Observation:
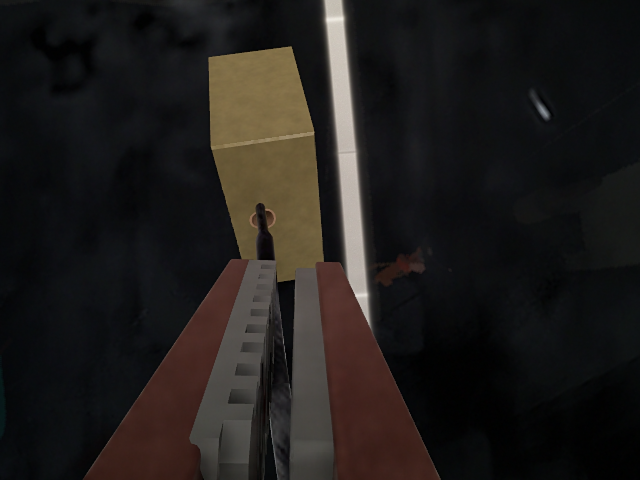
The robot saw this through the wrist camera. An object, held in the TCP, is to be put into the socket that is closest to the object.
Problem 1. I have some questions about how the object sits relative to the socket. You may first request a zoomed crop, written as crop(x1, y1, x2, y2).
crop(190, 140, 320, 270)
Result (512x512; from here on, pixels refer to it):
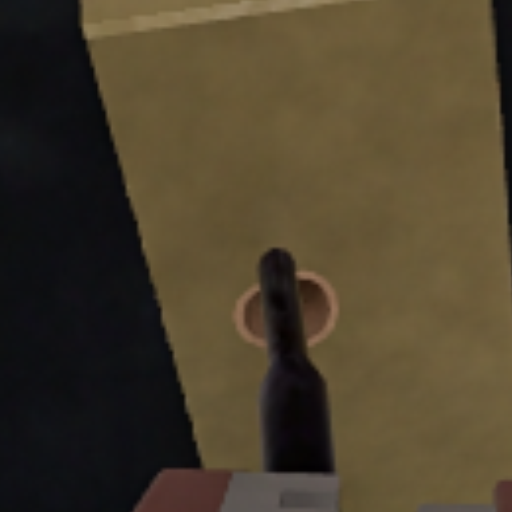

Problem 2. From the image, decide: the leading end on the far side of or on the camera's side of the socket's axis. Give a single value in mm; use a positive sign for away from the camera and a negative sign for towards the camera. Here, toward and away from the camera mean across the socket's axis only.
-6

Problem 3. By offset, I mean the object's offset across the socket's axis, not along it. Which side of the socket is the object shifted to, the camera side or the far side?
The camera side, 6 mm.

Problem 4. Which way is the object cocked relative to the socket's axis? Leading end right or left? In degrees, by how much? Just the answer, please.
0.7° left

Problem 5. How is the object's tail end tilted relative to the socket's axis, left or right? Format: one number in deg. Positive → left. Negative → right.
-0.7

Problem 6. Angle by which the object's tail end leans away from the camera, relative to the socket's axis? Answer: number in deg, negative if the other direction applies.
-2.1

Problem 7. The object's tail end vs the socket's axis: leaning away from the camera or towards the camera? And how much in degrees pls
2.1° towards

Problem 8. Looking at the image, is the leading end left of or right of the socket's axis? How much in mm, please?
0 mm

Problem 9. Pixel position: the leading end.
(276, 265)

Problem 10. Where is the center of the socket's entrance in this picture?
(288, 311)

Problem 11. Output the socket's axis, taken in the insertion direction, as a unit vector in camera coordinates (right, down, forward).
[-0.17, -0.73, 0.66]

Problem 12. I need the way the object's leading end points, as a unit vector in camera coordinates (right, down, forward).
[-0.18, -0.71, 0.69]

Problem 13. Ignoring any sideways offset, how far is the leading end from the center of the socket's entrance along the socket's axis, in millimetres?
3 mm

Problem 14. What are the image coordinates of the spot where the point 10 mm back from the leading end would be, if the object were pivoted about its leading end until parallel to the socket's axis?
(292, 400)

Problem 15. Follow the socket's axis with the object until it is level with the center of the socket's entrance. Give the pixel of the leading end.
(272, 234)
